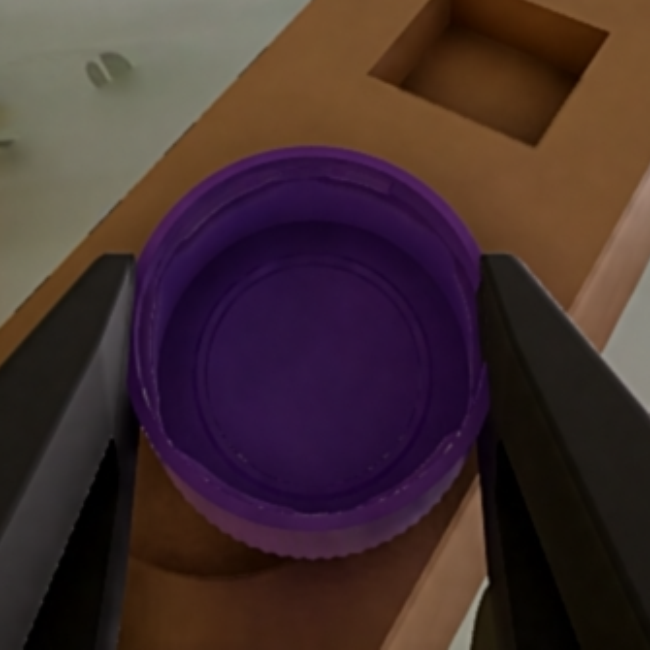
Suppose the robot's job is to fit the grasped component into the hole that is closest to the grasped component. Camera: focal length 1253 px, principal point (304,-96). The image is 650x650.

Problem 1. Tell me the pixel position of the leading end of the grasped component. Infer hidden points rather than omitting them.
(313,373)
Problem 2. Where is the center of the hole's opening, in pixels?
(226,405)
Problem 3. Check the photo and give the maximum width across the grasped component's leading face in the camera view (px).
349 px
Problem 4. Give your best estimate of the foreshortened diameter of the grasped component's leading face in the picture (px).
335 px
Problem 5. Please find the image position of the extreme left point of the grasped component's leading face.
(145,392)
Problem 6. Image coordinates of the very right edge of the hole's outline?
(391,387)
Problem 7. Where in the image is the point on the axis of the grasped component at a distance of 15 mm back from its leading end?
(311,326)
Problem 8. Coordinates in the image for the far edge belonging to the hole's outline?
(219,266)
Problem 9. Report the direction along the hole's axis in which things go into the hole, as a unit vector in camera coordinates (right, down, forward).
[0.03, 0.79, 0.61]
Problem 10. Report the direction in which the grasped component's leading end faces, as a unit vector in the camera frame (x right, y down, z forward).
[0.02, 0.57, 0.82]
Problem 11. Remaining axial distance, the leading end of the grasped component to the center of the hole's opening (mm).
12 mm
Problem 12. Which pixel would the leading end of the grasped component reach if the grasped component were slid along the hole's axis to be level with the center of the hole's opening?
(315,440)
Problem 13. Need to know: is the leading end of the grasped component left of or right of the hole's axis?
right
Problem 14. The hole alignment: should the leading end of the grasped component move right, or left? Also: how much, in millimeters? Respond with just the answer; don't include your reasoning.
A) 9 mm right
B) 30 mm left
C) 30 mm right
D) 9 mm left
D
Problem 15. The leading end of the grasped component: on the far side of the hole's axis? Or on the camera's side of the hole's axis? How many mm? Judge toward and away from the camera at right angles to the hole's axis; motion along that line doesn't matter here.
camera's side, 5 mm
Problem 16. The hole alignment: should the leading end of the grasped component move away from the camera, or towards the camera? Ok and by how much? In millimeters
away, 5 mm
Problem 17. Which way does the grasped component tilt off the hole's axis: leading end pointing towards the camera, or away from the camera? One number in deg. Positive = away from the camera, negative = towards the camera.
18
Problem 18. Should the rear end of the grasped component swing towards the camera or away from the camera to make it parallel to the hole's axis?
away
